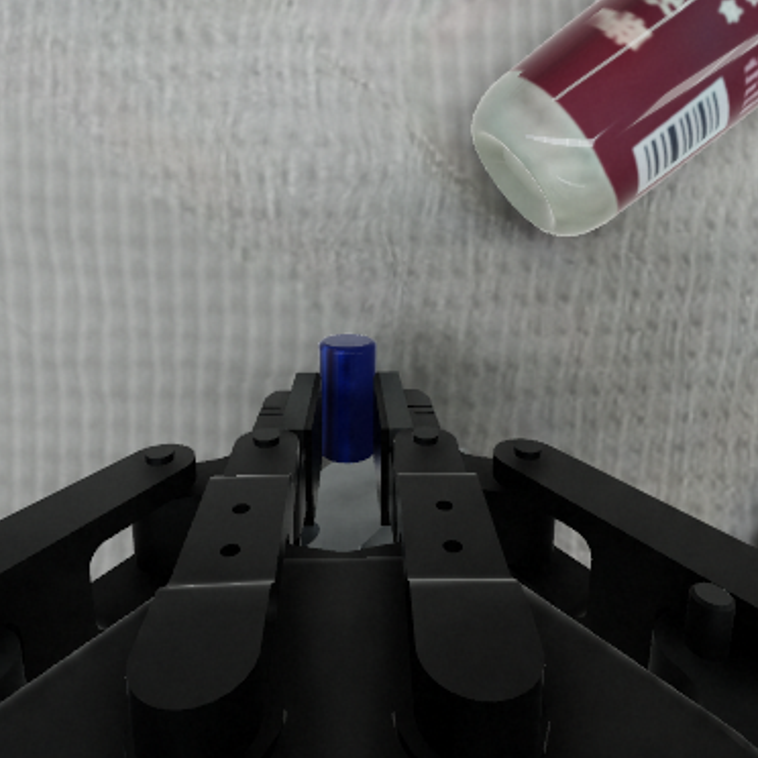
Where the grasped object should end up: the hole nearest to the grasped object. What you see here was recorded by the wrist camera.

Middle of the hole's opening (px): (283, 537)
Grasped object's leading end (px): (347, 451)
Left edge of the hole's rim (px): (245, 547)
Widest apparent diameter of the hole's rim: 77 px
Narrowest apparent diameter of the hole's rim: 33 px
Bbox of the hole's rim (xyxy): [245, 518, 319, 558]
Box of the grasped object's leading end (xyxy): [320, 439, 374, 463]
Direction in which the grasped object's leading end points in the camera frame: [-0.01, 0.98, 0.19]
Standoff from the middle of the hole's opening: 17.9 mm
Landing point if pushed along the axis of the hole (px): (360, 515)

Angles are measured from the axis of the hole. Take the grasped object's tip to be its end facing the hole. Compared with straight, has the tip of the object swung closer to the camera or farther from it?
farther

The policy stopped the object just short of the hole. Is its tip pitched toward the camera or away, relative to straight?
Its tip is pitched away from the camera.

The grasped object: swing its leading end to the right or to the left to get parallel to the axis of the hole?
Right

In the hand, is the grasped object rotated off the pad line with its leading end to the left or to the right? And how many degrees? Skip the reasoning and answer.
0°
